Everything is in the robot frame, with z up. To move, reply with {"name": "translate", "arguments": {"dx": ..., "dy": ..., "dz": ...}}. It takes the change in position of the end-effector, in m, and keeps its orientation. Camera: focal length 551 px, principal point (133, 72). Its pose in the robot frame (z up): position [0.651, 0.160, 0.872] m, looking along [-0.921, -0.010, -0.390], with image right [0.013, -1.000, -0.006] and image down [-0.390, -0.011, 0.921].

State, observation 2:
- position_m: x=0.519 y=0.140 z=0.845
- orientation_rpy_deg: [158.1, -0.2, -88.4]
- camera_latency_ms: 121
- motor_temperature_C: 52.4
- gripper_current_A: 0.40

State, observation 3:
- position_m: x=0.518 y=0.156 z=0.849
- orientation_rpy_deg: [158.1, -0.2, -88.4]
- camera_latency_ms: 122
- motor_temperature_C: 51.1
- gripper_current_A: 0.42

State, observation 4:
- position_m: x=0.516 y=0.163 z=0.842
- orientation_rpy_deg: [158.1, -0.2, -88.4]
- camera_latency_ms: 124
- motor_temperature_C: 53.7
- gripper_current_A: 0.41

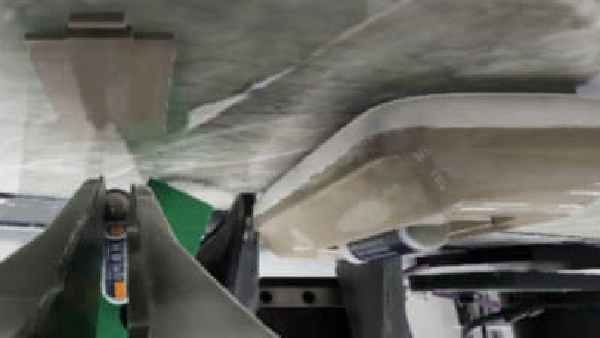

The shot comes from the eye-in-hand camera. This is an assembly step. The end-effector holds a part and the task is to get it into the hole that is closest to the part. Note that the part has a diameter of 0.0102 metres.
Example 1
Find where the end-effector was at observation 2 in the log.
x=0.519 y=0.140 z=0.845
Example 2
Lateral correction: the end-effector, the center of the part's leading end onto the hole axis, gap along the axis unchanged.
{"name": "translate", "arguments": {"dx": 0.000, "dy": -0.006, "dz": 0.007}}
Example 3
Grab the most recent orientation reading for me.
[158.1, -0.2, -88.4]
